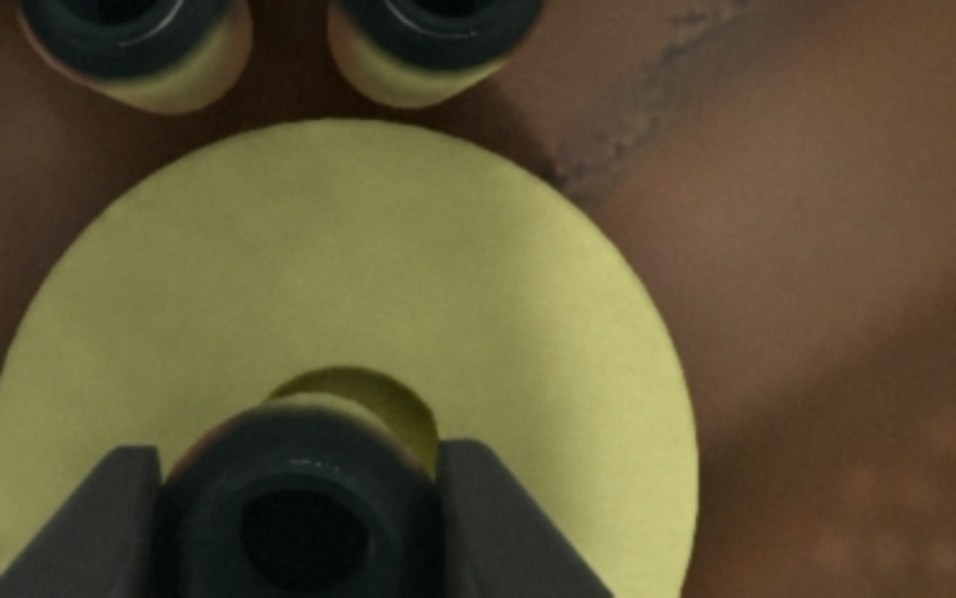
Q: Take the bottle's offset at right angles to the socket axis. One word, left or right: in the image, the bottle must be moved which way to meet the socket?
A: right
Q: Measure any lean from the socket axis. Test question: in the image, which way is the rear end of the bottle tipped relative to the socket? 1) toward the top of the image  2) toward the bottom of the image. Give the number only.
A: 1
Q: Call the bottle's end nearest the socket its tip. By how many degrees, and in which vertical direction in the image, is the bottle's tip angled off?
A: 6.2° down
